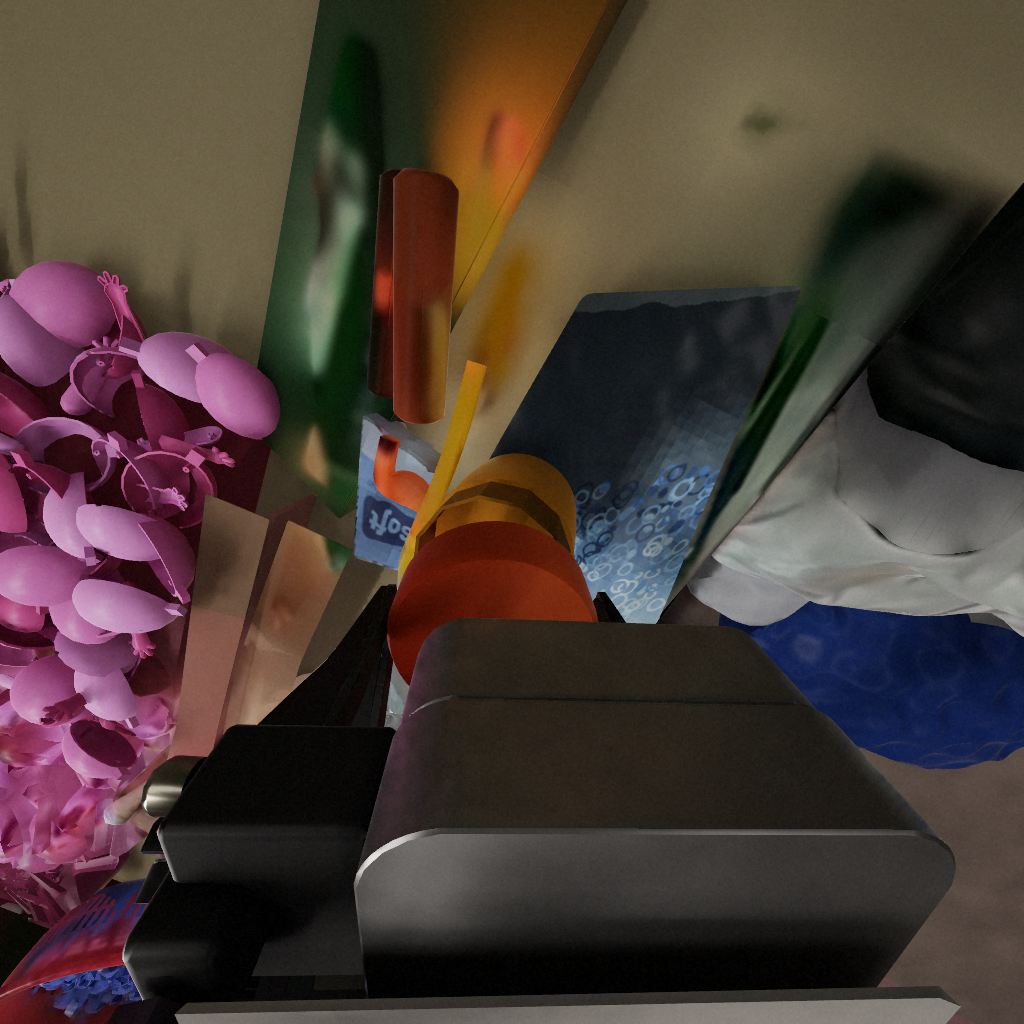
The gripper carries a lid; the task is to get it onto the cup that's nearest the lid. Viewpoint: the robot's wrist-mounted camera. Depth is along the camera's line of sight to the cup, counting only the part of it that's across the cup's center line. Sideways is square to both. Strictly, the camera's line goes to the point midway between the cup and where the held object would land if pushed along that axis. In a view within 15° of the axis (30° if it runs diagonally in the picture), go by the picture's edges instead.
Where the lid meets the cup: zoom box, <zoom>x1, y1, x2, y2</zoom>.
<zoom>340, 410, 710, 780</zoom>
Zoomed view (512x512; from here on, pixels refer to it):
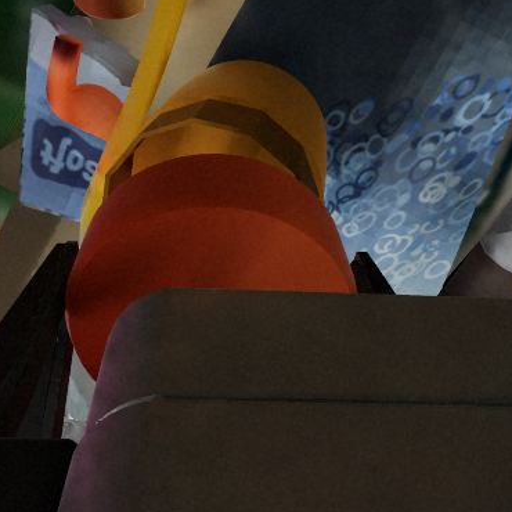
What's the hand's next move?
Swing the lid's back end 12° left, pivoting on its leading end. Move the lid 6.9 mm left and 5.2 mm towards the camera. Then guide it straight on.
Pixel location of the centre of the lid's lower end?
x=213, y=268
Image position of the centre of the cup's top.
x=205, y=224
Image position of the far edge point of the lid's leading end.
x=172, y=360
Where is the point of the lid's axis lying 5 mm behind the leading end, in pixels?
x=213, y=279
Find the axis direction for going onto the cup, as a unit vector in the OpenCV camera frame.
[0.16, -0.32, 0.93]
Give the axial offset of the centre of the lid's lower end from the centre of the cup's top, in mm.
11.0 mm
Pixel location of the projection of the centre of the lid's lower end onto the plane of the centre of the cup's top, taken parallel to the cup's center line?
x=221, y=248
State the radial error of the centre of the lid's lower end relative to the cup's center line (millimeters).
8.6 mm
